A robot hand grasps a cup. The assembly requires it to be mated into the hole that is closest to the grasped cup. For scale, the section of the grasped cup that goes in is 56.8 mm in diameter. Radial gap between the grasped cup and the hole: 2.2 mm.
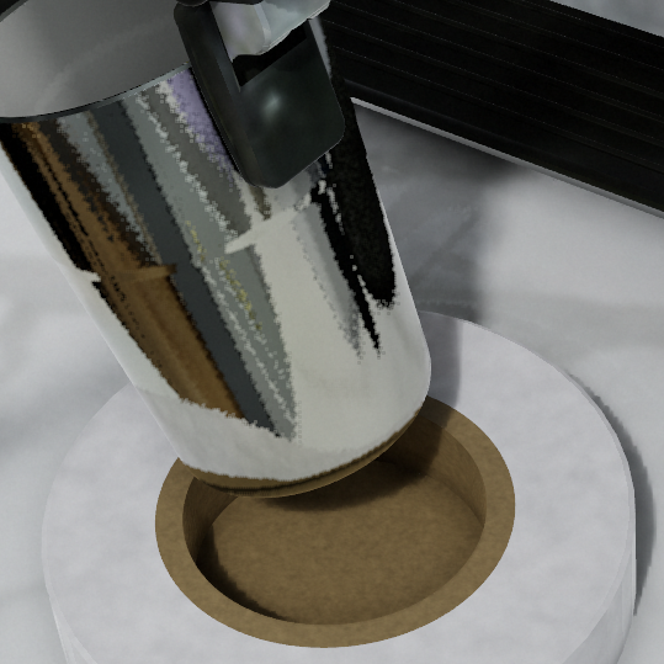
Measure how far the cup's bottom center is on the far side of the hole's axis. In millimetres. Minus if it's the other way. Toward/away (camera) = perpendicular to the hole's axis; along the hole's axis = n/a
15.0
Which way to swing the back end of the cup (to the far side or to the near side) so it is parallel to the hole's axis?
Near side
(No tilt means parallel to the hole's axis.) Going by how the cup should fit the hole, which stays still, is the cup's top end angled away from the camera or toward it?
The top end is angled 11.6 degrees away from the camera.
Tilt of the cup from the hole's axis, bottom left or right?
Right
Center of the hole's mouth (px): (333, 507)
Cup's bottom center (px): (314, 424)
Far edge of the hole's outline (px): (318, 400)
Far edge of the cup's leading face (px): (310, 359)
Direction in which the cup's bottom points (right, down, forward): [0.39, 0.77, 0.50]
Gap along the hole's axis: 8.9 mm
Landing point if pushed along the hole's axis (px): (318, 454)
